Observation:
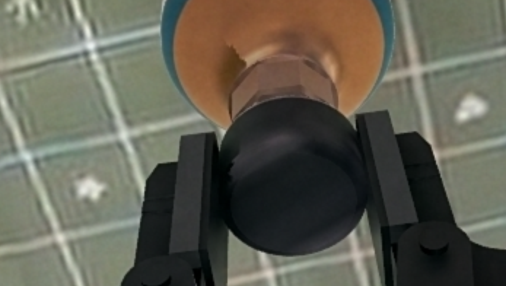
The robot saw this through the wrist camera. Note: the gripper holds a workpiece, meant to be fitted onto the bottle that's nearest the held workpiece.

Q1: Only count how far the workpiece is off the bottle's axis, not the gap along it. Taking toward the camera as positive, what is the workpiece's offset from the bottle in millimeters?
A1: 3.0 mm
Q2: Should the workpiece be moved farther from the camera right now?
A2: Yes
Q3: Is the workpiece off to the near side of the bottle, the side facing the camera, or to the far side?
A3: near
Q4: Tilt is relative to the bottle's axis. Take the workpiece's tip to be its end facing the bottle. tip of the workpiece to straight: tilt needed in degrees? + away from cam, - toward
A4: +4°
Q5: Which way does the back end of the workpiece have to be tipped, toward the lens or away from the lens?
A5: Toward the lens
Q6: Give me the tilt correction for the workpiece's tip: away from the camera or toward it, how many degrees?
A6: Away from the camera, 4°
